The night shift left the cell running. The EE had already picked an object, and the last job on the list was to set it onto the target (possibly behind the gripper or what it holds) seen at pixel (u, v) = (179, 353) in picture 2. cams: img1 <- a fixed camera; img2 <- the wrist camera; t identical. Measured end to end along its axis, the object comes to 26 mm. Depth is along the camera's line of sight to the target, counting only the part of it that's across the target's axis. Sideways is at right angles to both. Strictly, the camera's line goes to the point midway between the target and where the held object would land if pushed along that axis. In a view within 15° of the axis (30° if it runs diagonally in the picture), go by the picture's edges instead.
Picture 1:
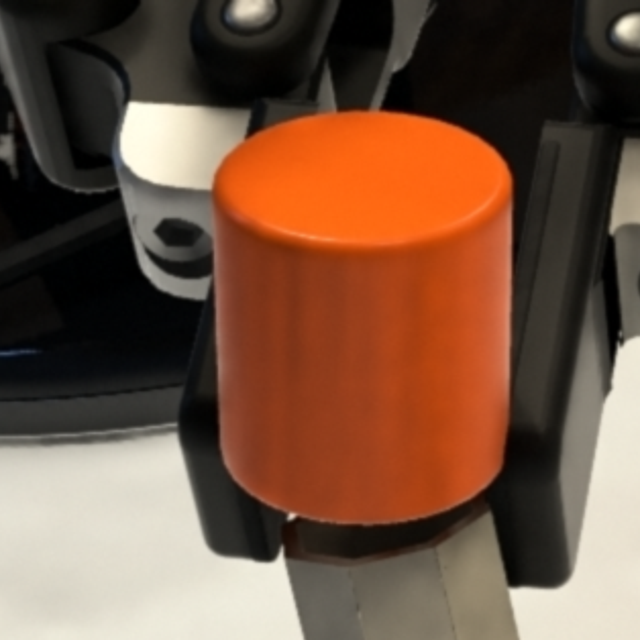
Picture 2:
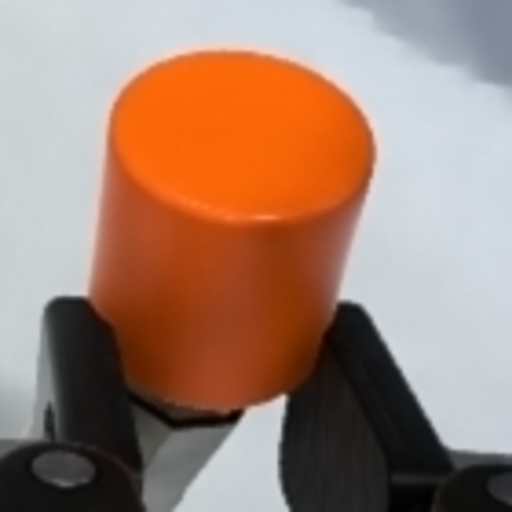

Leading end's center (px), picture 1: (364, 452)
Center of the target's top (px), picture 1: (383, 517)
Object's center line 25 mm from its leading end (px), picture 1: (362, 189)
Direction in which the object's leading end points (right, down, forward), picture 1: [0.01, 0.83, 0.55]
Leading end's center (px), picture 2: (204, 323)
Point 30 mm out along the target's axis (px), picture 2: (298, 177)
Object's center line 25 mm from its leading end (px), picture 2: (240, 139)
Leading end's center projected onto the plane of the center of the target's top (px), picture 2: (182, 355)
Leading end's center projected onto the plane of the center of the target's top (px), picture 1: (380, 517)
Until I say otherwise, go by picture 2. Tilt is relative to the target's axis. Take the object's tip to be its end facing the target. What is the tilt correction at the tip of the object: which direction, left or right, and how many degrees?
Left, 15°
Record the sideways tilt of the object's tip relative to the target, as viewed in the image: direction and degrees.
Right, 15°
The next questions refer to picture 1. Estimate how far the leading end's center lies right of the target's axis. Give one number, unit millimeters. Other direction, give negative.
-0.2
